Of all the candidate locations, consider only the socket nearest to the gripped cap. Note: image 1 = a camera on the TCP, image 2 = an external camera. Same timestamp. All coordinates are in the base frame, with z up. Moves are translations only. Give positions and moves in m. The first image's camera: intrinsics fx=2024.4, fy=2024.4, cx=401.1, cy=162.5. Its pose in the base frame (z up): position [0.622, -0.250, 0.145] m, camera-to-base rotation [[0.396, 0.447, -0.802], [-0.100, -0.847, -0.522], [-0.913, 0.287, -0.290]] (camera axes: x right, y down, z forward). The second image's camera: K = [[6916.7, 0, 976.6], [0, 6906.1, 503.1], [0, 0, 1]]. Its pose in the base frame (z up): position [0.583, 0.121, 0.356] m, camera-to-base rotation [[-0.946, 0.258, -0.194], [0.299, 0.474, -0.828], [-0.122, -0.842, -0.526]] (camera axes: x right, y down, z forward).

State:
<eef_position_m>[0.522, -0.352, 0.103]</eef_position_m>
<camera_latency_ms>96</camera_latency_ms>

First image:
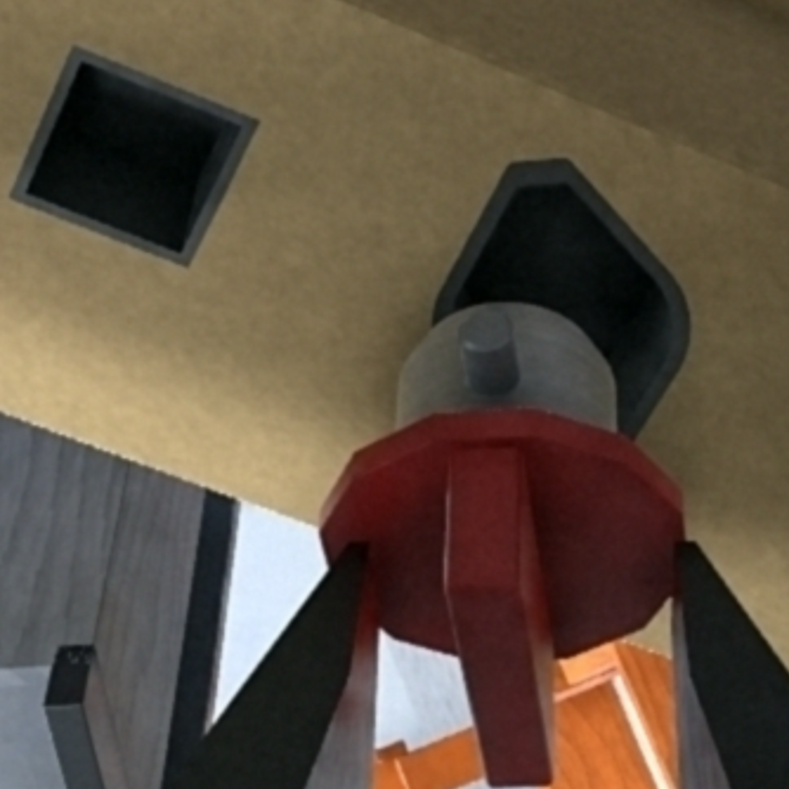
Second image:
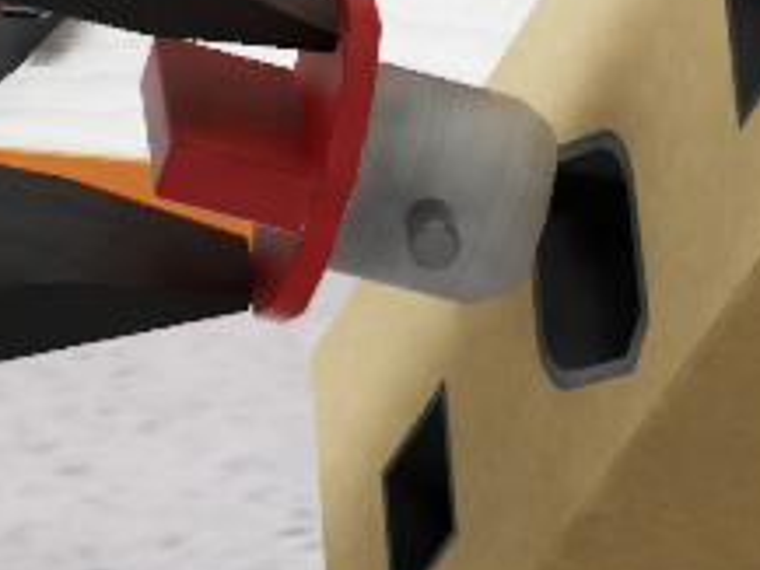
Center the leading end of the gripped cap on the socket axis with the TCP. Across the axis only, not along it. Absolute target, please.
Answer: [0.524, -0.354, 0.099]
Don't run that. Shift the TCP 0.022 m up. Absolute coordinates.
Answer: [0.522, -0.352, 0.125]
